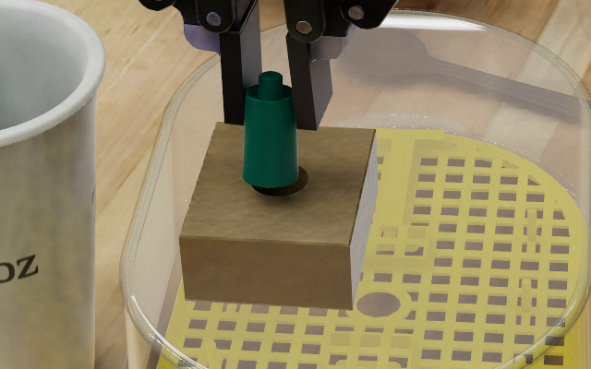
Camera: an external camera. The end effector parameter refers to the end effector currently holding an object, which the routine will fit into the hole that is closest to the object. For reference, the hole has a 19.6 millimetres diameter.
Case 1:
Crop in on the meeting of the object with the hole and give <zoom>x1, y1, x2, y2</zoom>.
<zoom>130, 30, 390, 290</zoom>
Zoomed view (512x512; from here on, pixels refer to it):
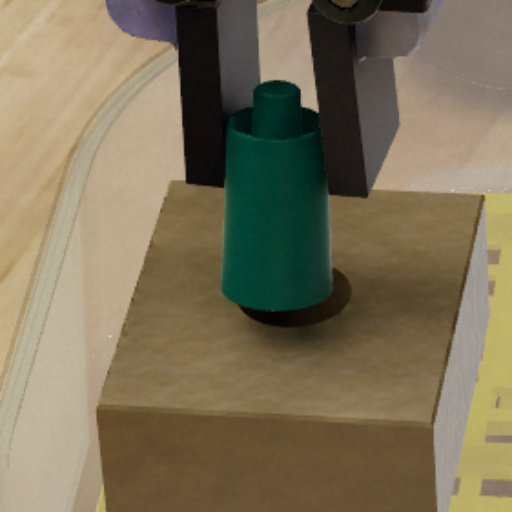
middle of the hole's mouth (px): [293, 293]
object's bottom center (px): [276, 288]
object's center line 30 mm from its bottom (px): [277, 122]
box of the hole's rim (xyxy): [236, 259, 351, 327]
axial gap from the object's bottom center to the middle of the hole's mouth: 7 mm
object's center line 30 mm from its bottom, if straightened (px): [266, 139]
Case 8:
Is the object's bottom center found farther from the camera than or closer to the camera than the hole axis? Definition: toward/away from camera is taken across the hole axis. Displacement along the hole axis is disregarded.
closer
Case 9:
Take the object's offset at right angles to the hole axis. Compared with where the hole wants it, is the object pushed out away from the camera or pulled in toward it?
Pulled in
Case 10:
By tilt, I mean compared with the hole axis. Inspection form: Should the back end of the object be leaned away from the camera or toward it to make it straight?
The back end should be leaned 11° toward the camera.
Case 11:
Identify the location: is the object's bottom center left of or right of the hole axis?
left
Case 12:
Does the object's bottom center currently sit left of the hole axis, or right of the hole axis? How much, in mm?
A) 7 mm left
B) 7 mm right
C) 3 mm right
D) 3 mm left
D
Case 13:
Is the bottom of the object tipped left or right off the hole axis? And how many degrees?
left, 4°
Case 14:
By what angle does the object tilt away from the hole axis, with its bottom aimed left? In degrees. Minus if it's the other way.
4
